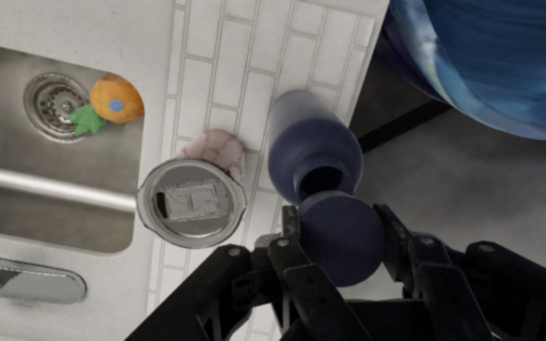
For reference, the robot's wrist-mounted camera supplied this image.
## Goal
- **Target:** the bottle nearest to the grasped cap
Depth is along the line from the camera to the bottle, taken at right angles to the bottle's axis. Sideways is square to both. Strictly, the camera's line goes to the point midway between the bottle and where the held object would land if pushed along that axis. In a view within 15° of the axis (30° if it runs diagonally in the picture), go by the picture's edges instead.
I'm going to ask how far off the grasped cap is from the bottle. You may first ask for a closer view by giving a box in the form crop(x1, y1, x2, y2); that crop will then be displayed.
crop(240, 110, 450, 320)
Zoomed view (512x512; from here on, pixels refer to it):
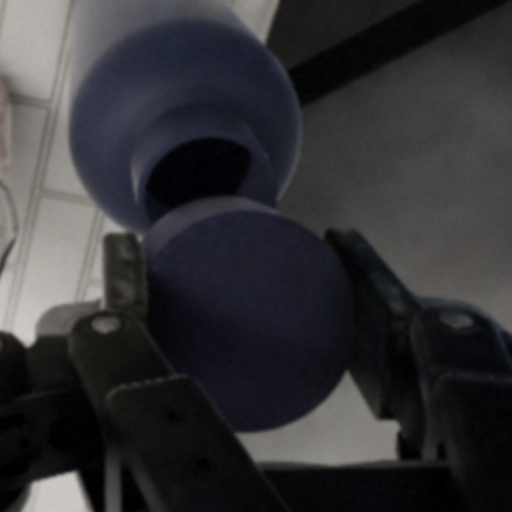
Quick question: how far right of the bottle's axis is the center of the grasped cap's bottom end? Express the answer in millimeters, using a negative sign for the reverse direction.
-4
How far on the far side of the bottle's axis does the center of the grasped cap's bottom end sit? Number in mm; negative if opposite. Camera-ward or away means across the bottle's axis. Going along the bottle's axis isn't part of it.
6
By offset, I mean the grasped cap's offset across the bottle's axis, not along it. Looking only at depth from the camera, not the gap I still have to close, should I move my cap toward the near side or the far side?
Toward the near side.
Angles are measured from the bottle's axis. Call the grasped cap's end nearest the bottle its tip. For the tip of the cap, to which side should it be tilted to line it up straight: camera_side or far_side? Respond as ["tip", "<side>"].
["tip", "camera_side"]
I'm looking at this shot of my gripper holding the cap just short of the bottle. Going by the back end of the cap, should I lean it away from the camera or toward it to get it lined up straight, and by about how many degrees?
Away from the camera, 17°
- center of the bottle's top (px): (207, 196)
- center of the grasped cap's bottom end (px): (221, 290)
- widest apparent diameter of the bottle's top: 144 px
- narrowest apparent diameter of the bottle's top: 127 px
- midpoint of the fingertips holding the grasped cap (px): (226, 268)
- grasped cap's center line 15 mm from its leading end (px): (234, 307)
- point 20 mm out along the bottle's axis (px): (220, 232)
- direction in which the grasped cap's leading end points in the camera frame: [0.00, -0.05, 1.00]
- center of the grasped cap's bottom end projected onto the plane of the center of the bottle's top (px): (199, 222)
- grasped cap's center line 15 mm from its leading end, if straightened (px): (234, 329)
